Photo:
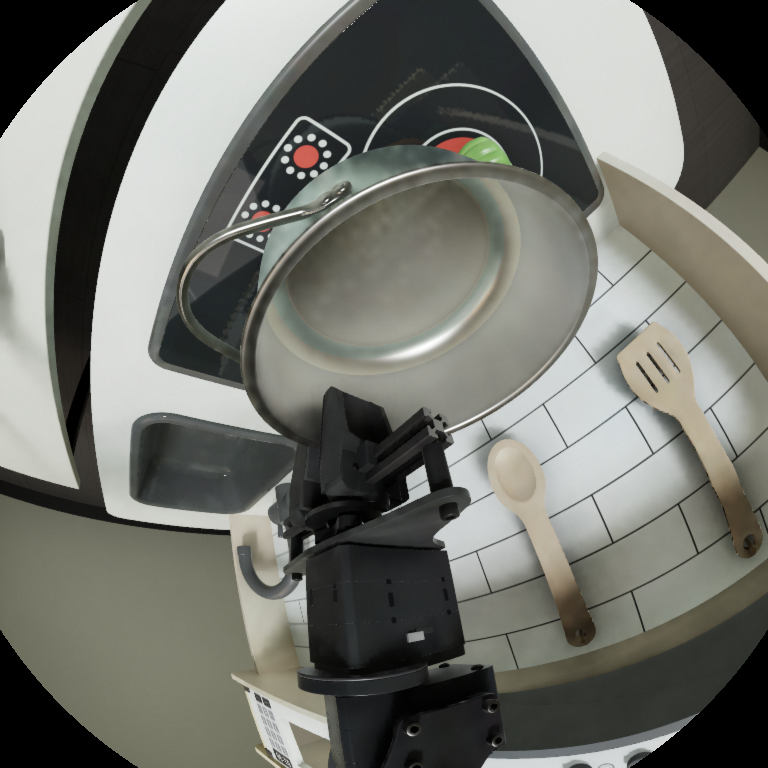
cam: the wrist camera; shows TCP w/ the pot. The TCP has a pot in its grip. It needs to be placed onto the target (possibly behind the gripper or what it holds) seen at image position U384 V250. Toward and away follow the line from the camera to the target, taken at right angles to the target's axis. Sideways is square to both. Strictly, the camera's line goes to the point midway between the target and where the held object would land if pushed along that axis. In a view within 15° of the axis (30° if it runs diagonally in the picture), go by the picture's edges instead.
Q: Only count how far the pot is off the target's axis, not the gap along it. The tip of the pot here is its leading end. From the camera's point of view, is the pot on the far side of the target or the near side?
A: The near side
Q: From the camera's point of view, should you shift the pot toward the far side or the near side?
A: The far side
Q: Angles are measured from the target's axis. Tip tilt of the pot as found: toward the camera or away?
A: As found, the tip is tilted 2° toward the camera.
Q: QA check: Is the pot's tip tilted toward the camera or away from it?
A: The tip is tilted 2° toward the camera.
